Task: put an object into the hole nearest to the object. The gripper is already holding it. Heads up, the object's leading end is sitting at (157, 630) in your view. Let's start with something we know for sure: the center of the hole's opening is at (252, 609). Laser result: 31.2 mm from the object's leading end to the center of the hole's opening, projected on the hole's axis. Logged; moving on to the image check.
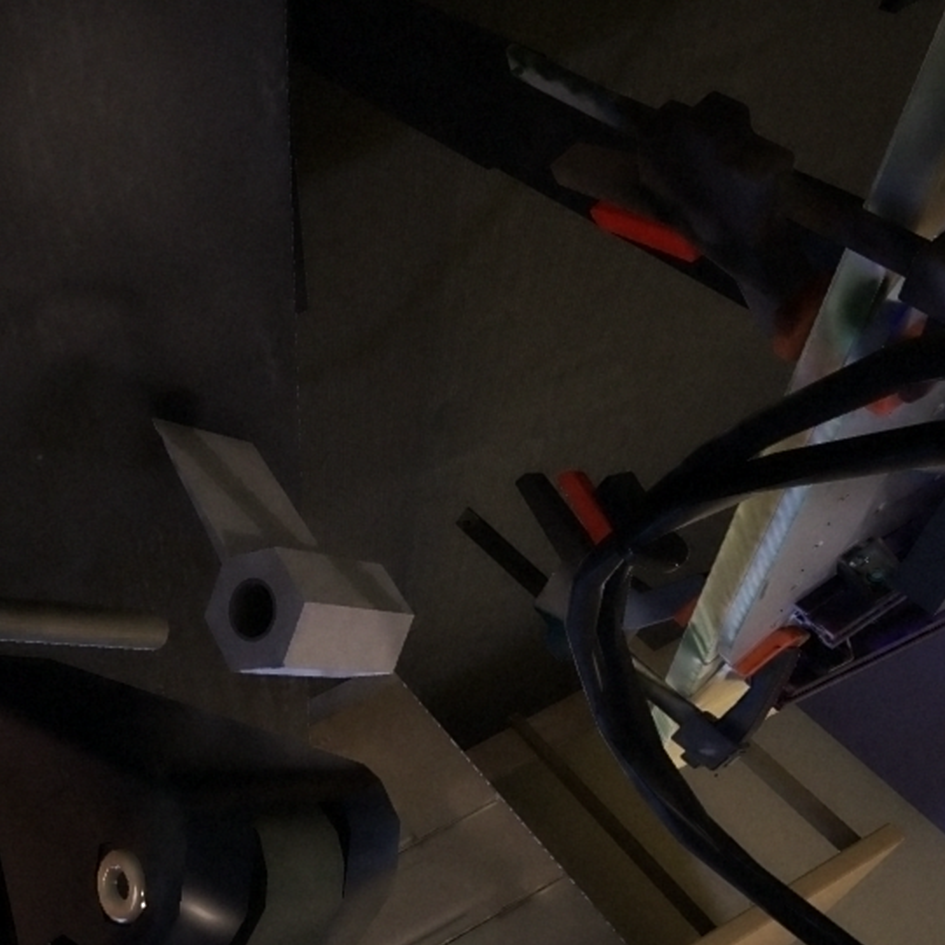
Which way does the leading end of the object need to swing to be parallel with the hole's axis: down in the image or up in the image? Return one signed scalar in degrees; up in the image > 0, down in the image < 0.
0
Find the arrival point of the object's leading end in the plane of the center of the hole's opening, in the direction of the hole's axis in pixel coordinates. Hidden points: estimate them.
(253, 638)
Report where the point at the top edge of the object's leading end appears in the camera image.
(158, 610)
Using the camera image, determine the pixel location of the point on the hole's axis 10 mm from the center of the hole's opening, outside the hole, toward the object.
(223, 606)
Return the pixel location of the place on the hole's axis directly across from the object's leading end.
(155, 599)
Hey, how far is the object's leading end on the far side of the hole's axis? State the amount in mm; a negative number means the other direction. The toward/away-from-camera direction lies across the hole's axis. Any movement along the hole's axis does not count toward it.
-1.2
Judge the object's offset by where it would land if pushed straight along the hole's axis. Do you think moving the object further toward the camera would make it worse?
Yes
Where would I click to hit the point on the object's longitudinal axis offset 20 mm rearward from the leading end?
(85, 624)
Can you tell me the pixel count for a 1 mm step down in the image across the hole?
4.2
